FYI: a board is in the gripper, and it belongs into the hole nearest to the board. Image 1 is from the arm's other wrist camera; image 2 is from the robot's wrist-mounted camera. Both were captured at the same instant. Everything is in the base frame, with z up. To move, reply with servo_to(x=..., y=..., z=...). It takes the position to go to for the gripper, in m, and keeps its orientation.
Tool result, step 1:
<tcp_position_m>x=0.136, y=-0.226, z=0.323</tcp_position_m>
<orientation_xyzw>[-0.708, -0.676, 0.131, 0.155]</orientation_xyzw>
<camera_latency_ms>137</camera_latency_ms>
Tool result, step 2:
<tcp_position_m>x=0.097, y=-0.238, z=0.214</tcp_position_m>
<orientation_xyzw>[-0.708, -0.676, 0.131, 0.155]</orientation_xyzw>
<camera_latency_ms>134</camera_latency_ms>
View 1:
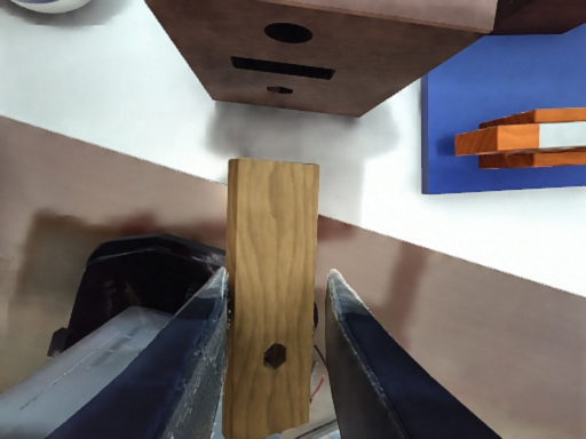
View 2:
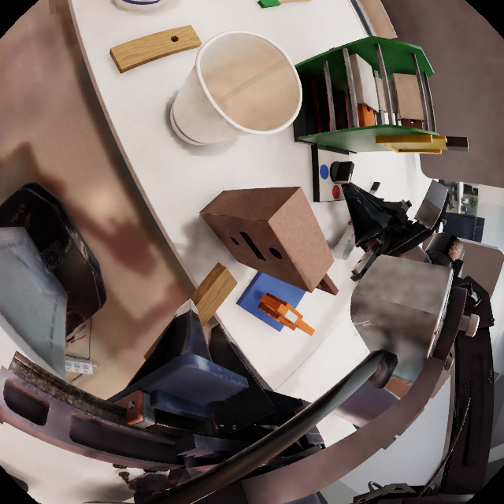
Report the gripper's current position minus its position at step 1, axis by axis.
x=-0.039, y=-0.012, z=-0.109

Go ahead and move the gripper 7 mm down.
servo_to(x=0.097, y=-0.238, z=0.207)
